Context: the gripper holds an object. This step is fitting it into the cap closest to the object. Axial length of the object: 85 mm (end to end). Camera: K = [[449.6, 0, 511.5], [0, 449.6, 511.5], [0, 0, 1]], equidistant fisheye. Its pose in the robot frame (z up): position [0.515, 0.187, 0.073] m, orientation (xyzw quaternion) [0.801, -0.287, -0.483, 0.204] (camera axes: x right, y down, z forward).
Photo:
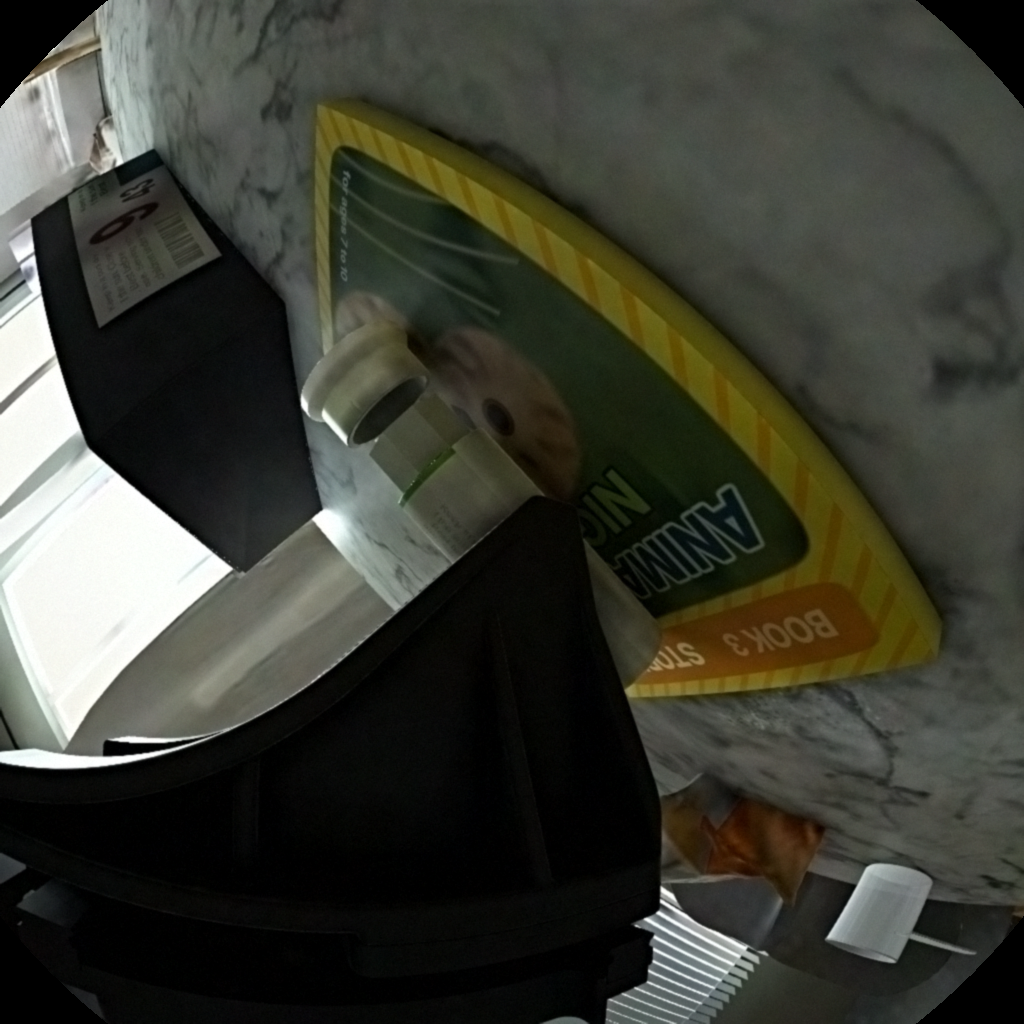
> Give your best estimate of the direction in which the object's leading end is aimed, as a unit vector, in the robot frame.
[-0.01, 1.00, 0.02]
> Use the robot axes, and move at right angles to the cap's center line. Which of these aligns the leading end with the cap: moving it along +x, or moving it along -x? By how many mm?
2 mm -x
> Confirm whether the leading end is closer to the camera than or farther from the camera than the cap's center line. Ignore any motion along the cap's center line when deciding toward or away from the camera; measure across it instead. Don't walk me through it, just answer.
Closer
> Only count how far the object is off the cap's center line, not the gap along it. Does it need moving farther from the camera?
Yes.
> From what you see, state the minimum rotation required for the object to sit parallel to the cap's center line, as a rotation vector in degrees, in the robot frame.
[1, 0, -1]
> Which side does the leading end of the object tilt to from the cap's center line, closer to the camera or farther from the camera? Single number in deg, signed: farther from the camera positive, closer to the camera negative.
1
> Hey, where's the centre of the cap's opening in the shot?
[390, 410]
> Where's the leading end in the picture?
[404, 426]
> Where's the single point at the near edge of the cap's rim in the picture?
[380, 399]
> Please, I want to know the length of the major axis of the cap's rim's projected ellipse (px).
97
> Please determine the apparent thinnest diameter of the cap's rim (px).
27
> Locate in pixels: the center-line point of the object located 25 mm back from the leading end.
[470, 498]
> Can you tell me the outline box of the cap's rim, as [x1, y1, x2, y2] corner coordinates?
[352, 375, 426, 444]
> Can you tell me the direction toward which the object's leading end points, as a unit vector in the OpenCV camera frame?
[-0.67, -0.74, -0.05]
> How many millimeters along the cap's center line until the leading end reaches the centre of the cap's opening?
6 mm
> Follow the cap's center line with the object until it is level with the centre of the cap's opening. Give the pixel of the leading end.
[389, 409]
